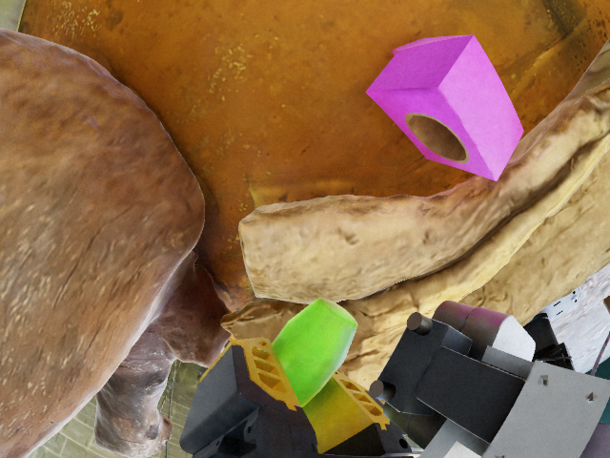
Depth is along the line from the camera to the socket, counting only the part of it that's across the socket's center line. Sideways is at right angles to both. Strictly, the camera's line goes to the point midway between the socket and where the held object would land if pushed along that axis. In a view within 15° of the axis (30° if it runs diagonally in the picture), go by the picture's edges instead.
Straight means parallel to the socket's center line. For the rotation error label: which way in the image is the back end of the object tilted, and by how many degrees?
Right, 5°
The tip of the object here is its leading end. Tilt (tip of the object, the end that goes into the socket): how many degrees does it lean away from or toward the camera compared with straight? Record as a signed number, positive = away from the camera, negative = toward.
6°
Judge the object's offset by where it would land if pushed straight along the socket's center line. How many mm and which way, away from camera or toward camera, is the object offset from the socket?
17 mm toward the camera.
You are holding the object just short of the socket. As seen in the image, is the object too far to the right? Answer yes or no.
Yes
